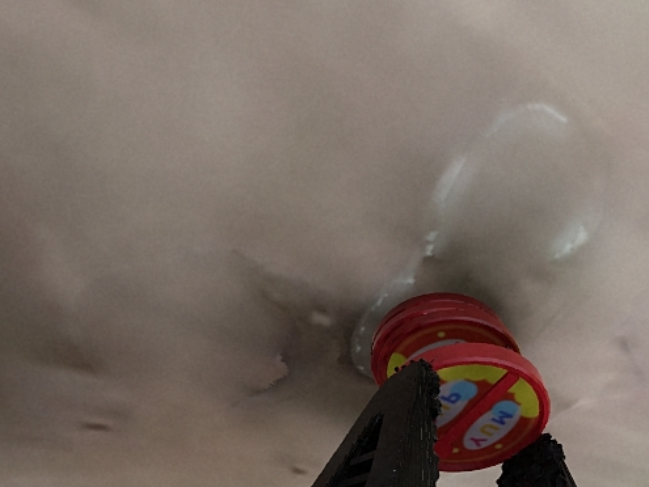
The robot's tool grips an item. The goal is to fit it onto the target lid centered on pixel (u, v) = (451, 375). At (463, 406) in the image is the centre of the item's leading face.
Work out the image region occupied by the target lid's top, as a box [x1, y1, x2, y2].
[377, 317, 522, 422]
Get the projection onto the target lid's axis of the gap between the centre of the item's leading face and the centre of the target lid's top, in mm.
17.2
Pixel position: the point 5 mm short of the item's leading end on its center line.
(465, 419)
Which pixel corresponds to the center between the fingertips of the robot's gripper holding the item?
(477, 408)
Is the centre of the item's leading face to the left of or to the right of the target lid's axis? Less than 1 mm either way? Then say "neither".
right
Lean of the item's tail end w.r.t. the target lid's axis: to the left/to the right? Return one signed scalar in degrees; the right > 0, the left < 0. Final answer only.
0
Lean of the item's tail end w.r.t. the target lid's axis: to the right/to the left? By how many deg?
0 degrees
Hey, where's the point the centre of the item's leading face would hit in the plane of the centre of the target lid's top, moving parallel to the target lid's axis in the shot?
(459, 366)
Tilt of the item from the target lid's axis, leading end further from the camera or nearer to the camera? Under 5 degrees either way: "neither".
neither
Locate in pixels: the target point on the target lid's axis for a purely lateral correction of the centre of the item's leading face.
(455, 415)
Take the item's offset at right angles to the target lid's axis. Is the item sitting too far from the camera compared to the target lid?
No
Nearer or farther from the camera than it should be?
nearer
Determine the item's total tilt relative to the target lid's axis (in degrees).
1
